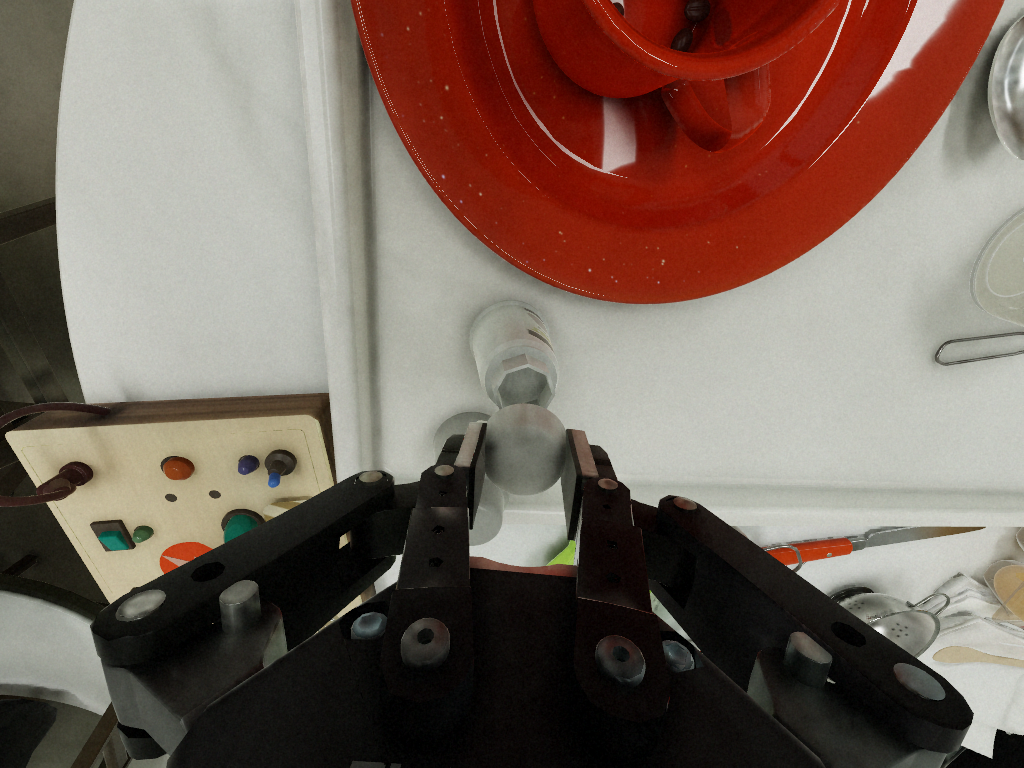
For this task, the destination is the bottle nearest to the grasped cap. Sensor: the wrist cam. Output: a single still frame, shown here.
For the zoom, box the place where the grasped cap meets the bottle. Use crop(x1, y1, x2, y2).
crop(430, 300, 640, 510)
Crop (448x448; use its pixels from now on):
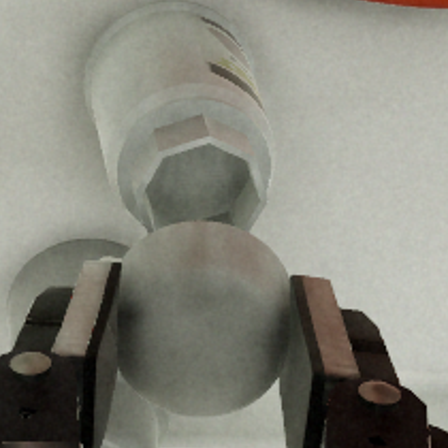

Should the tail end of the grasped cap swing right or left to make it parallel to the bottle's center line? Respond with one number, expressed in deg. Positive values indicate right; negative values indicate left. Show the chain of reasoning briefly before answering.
Leading end at [201, 302]
10 mm back along its center line: [199, 334]
If it were straight, that would be at [208, 336]
The difference has a component of 8.3 px left
At about 6.03 px/mm, that's 8.3 / 6.03 = 1.4 mm
Its tail end leans asin(1.4 / 10) = 8° that way, so its leading end points right
Answer: 8

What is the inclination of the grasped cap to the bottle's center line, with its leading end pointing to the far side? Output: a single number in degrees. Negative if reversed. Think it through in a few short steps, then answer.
Leading end at [201, 302]
10 mm back along its center line: [199, 334]
If it were straight, that would be at [208, 336]
The difference has a component of 3.1 px to the near side
At about 4.93 px/mm, that's 3.1 / 4.93 = 0.6 mm
Its tail end leans asin(0.6 / 10) = 3° that way, so its leading end points to the far side
Answer: 3

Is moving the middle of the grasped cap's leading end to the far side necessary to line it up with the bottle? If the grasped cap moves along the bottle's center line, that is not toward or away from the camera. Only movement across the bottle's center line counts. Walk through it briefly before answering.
Leading end at [201, 302], bottle at [201, 198]
Gap along the axis ≈ 23.3 mm
Pushed straight on, it lands at [186, 237]
Its miss has a component of 34.3 px to the far side
Scale that way ≈ 4.44 px/mm
Offset = 34.3 / 4.44 = 7.7 mm
Answer: No
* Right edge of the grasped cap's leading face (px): [292, 287]
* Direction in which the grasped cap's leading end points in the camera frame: [0.05, -0.41, 0.91]
